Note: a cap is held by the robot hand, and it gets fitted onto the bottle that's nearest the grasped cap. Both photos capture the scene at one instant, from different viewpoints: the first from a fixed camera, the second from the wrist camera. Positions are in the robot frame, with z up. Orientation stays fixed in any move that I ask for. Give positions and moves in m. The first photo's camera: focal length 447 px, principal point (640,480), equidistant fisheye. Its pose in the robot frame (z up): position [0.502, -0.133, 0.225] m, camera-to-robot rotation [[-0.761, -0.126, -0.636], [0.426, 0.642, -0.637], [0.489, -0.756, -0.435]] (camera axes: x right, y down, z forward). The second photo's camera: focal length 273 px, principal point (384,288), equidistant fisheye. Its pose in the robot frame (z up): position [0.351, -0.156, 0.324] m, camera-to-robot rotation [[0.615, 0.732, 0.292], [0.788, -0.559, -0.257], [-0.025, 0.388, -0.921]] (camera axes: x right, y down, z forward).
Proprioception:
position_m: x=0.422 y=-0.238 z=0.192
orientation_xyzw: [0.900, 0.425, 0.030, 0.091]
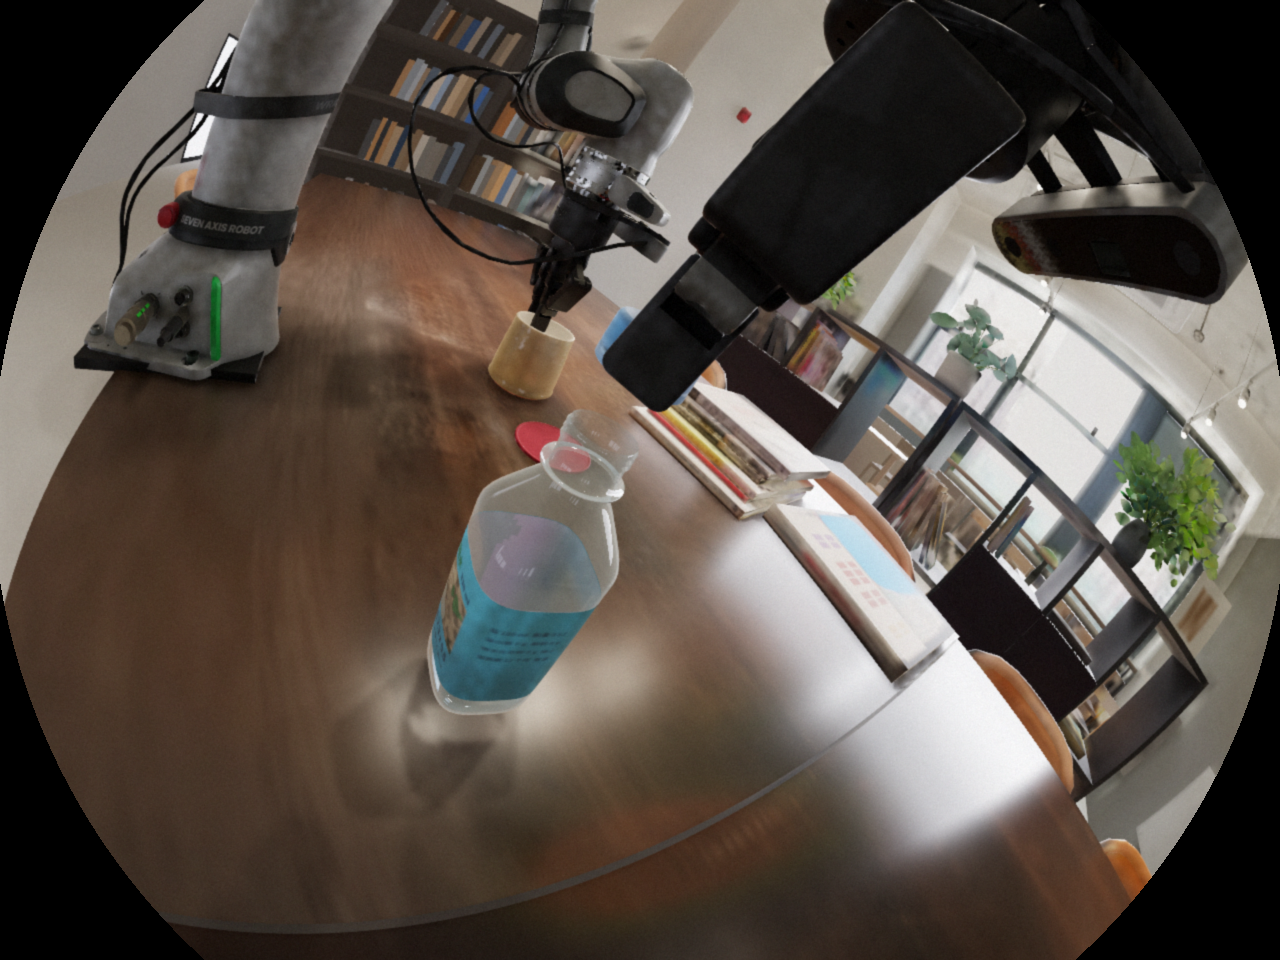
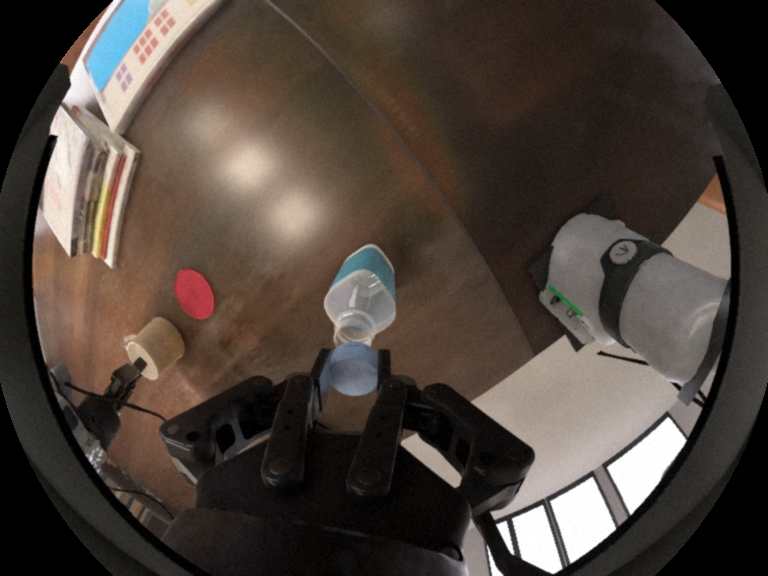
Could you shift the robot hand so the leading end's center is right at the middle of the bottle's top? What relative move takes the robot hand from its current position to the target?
x=-0.003 y=-0.004 z=-0.024
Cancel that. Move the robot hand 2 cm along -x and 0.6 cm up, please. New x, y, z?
x=0.402 y=-0.238 z=0.198
